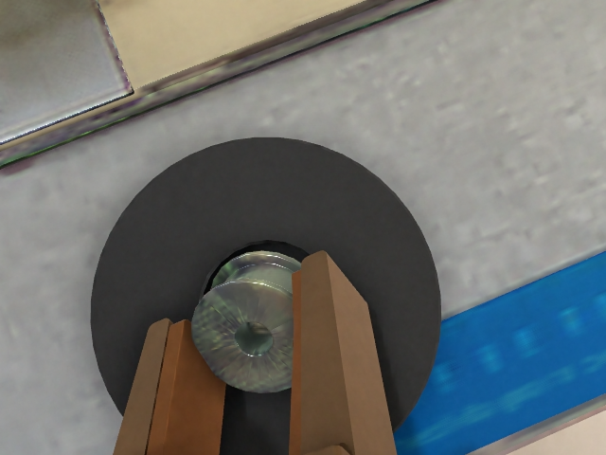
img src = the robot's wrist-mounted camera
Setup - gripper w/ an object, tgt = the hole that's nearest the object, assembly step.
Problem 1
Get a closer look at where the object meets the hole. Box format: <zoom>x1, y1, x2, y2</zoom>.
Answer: <zoom>200, 155, 500, 455</zoom>
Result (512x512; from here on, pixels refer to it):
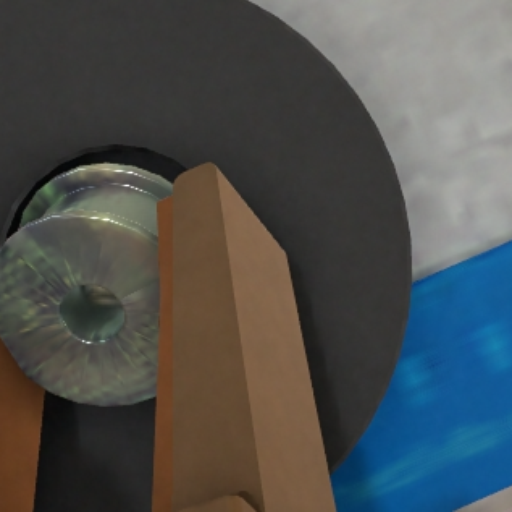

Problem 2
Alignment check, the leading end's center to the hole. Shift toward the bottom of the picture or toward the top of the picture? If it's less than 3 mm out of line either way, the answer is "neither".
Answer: neither

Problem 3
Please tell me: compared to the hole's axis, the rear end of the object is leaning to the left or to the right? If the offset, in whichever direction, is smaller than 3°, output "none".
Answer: Left

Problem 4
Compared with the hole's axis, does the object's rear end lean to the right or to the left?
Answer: Left

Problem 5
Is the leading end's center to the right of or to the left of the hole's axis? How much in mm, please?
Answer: 0.2 mm right

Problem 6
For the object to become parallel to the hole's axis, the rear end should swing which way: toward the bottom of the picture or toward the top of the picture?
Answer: Up

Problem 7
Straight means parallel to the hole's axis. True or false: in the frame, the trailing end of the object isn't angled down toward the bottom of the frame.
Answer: False

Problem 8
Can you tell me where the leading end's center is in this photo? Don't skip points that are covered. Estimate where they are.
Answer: (117, 256)

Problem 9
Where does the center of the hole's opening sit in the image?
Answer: (116, 262)

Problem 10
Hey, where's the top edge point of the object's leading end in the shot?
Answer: (105, 162)

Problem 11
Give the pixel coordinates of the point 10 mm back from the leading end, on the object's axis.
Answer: (93, 310)

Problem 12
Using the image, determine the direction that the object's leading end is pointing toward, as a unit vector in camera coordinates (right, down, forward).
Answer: [0.18, -0.40, 0.90]

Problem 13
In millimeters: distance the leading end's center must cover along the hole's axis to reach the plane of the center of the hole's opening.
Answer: Unclear from nearly end-on: probably 0 to 13 mm. A look from the side would settle it.

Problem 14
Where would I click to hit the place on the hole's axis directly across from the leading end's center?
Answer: (116, 263)

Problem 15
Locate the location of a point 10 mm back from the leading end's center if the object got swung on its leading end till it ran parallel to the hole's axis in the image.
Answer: (117, 256)

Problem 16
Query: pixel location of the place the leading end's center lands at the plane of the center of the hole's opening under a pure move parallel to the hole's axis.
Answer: (117, 256)

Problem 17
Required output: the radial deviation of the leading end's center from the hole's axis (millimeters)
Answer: 0.7
